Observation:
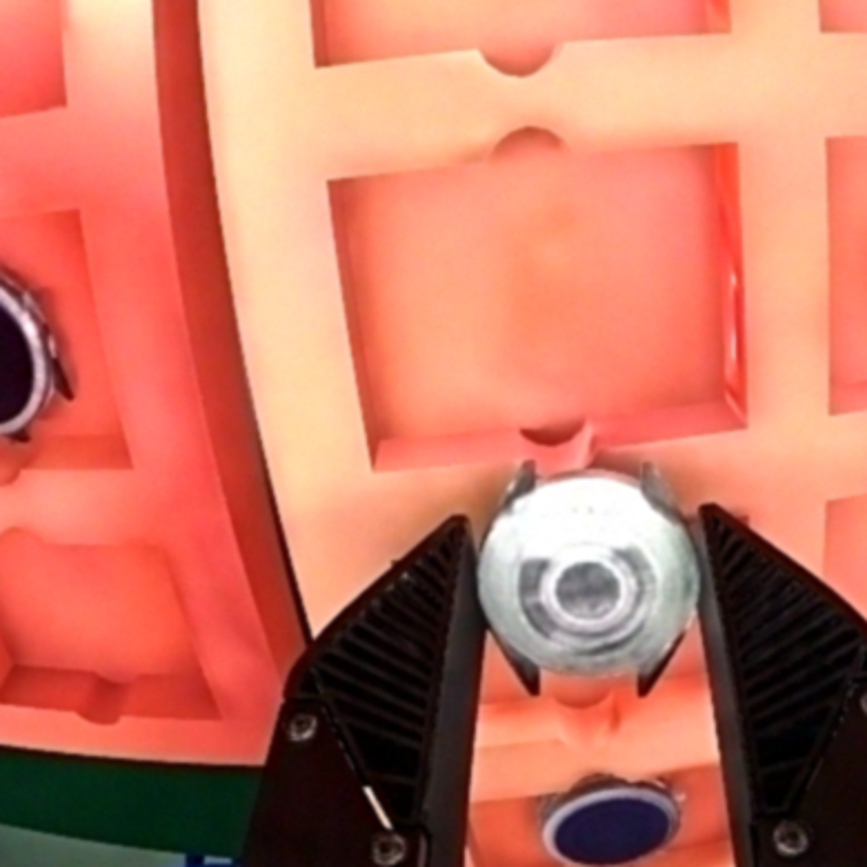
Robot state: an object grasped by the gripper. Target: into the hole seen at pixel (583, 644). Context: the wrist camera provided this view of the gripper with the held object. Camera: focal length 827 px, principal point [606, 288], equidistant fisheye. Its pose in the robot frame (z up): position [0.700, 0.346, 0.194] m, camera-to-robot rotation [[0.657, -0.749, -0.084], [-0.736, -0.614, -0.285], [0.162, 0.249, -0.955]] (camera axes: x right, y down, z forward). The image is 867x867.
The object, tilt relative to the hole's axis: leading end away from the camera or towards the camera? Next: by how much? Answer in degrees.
Away, 12°
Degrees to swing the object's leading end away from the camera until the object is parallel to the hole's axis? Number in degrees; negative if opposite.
-12
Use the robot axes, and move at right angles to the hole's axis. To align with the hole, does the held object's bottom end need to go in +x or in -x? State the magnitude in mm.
-x, 24 mm
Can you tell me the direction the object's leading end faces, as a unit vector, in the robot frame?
[-0.04, -0.24, -0.97]
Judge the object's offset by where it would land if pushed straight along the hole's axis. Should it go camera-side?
No.
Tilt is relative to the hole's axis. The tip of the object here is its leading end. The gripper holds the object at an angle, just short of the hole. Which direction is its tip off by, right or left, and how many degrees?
Right, 7 degrees
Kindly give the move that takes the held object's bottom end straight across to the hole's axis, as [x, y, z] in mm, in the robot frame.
[-24.5, -23.4, 0.0]
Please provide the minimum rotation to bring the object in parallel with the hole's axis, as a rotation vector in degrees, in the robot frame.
[14, -2, 0]
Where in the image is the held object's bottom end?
[588, 569]
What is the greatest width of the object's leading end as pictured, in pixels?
214 px
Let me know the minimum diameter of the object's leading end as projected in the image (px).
193 px
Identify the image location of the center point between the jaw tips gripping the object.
[587, 556]
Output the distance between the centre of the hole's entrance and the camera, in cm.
19.7 cm
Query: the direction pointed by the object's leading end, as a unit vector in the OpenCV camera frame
[-0.01, -0.06, 1.00]
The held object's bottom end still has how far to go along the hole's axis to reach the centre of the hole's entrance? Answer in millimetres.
18 mm
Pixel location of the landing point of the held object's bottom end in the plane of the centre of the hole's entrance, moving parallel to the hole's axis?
[576, 522]
